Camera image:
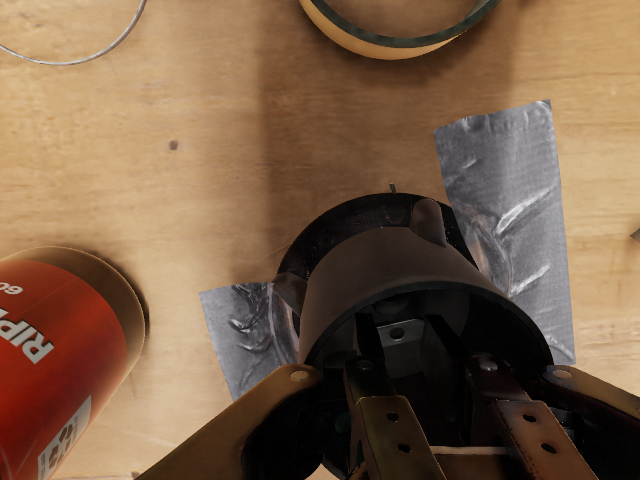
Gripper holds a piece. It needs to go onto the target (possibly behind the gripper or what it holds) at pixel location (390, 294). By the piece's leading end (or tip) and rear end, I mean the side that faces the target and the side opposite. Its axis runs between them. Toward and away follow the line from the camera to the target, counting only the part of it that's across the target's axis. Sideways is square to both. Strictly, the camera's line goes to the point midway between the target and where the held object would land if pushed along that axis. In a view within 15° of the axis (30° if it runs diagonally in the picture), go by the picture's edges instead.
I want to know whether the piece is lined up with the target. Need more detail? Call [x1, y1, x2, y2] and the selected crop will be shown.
[320, 240, 430, 350]
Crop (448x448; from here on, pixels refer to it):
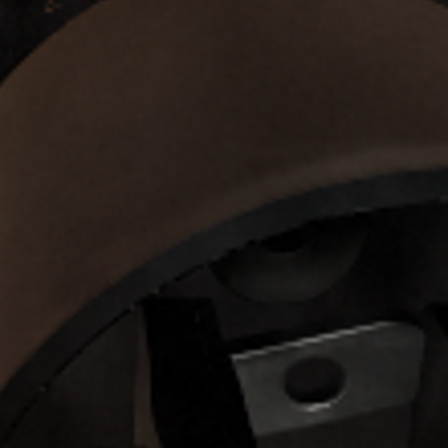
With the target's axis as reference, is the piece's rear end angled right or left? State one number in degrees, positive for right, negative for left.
-3
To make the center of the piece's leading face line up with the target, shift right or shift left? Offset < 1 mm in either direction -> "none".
right
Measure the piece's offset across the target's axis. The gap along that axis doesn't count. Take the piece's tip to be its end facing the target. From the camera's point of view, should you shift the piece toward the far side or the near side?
The near side
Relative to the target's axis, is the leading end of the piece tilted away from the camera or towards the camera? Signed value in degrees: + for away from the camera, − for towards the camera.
-5
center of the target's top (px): [286, 222]
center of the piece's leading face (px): [308, 365]
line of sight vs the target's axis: 25°
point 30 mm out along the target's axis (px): [343, 349]
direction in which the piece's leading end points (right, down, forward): [0.00, -0.36, 0.93]
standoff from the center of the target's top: 21.0 mm
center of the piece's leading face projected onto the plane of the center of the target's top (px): [272, 275]
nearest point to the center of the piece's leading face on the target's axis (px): [324, 306]
